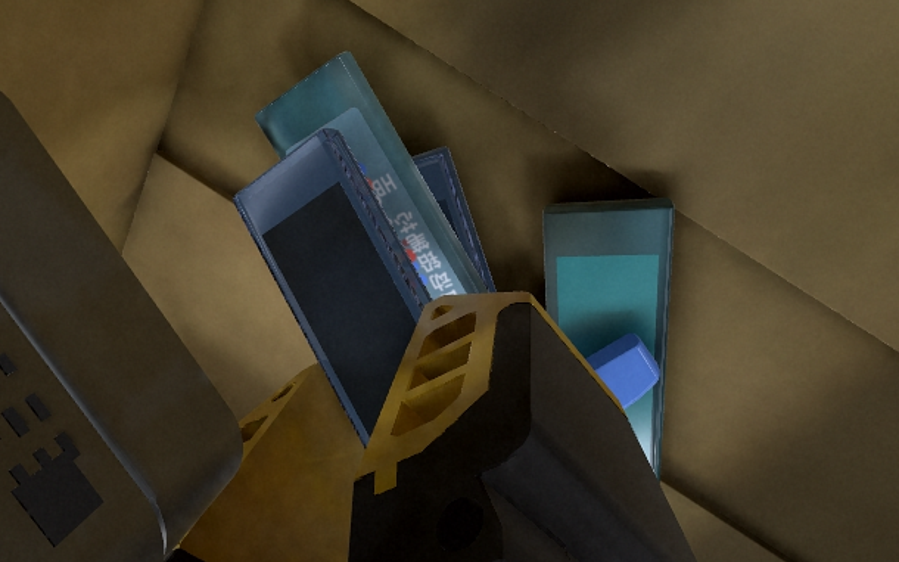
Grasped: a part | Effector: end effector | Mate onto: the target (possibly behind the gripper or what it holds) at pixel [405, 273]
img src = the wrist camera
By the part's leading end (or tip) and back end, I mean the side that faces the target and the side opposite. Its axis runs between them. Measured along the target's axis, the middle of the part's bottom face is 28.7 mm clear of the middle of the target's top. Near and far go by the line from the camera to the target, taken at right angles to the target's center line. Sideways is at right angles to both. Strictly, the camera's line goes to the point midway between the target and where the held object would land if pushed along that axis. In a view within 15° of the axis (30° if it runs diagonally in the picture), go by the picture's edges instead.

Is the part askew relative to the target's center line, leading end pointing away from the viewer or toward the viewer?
away
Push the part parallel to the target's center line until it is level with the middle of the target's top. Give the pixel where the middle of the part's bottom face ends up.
[419, 291]
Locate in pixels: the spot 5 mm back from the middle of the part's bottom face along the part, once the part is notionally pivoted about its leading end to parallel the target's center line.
[385, 357]
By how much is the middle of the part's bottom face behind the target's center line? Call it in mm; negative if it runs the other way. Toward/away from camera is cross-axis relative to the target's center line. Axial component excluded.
2.9
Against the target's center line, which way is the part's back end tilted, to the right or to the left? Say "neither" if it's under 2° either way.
left
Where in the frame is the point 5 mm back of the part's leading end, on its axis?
[382, 351]
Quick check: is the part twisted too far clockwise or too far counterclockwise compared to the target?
counterclockwise
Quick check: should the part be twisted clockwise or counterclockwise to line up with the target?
clockwise
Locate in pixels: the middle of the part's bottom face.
[391, 346]
